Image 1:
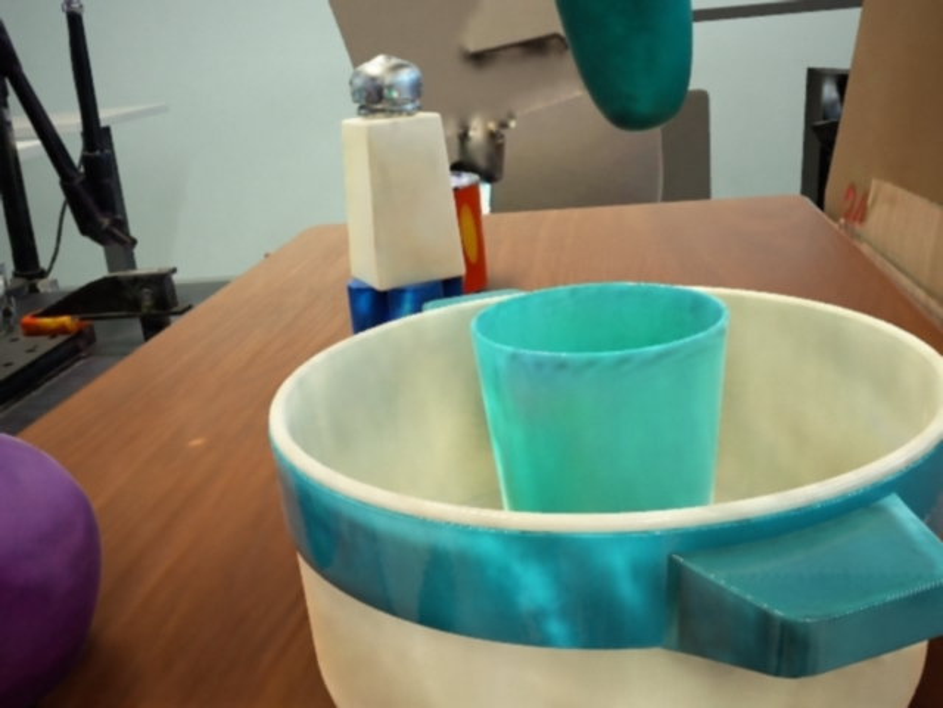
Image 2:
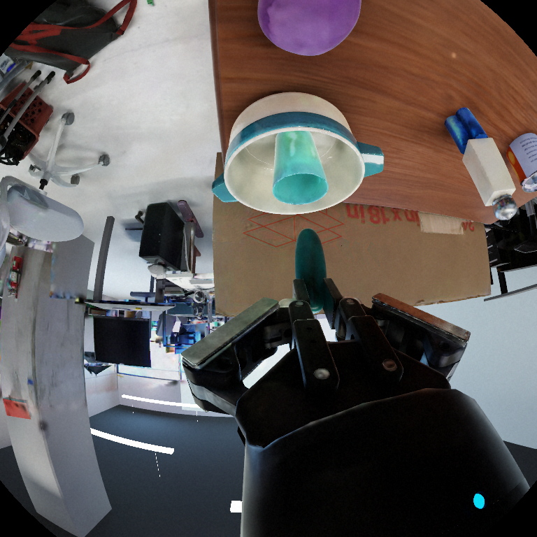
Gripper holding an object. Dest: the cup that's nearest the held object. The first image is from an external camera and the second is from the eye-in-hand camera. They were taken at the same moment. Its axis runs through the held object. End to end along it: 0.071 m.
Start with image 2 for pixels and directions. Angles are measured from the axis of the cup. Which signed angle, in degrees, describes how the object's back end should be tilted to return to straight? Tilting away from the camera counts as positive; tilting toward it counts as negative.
+10°
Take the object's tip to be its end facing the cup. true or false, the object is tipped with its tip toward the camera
false
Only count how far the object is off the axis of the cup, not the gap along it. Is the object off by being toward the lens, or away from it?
Away from the lens, 12.0 mm.
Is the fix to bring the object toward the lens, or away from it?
Toward the lens, 12.0 mm.
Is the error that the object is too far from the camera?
Yes
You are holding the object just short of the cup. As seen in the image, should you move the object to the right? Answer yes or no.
No
